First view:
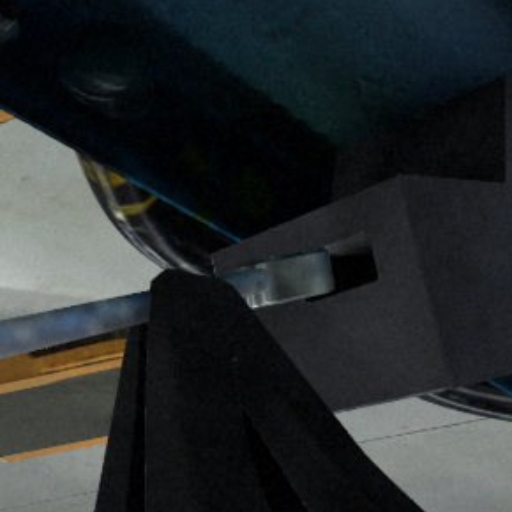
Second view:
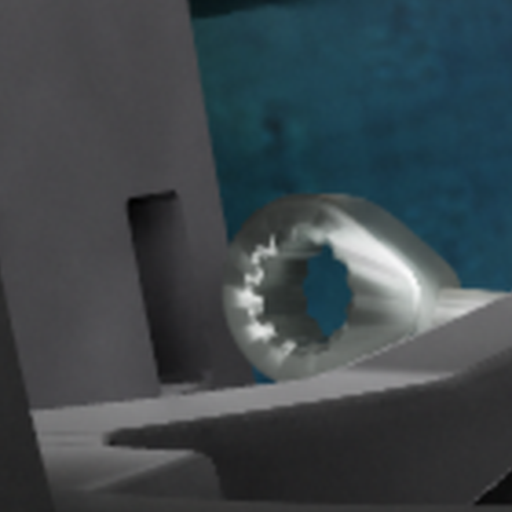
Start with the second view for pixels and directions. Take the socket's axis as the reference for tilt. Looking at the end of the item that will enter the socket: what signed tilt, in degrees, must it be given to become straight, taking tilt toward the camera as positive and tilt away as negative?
7°

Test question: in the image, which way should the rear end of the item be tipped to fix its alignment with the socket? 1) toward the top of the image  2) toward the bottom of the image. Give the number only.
1

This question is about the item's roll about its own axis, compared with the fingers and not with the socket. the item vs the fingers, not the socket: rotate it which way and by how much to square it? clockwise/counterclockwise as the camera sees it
counterclockwise, 20°

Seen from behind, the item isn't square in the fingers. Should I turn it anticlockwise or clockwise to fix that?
anticlockwise

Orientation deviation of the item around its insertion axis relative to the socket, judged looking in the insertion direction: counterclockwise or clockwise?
clockwise

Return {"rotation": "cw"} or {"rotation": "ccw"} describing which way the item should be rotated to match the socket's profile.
{"rotation": "ccw"}
